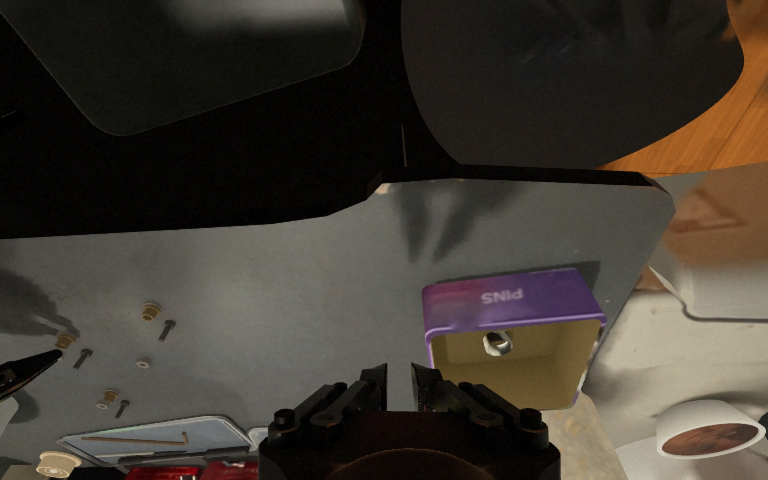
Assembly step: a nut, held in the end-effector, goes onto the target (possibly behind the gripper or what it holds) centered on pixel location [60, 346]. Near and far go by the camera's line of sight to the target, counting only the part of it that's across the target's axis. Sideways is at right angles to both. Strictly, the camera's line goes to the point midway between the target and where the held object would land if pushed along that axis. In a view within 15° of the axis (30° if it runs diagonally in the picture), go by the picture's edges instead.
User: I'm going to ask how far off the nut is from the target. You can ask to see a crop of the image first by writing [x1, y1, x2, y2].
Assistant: [0, 300, 100, 400]
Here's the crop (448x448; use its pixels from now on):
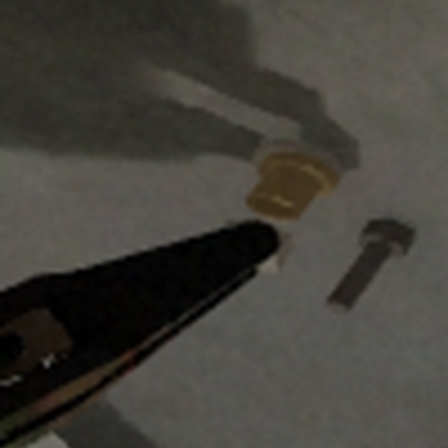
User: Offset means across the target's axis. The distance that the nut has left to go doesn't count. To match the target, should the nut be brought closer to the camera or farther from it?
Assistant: Farther
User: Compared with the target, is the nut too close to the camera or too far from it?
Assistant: Too close
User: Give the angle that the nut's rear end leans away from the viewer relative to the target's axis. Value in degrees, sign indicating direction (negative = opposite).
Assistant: 4
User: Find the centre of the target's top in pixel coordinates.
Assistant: (272, 208)
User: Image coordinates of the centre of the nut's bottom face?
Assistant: (261, 234)
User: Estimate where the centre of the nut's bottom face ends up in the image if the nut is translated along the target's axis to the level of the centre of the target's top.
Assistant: (287, 201)
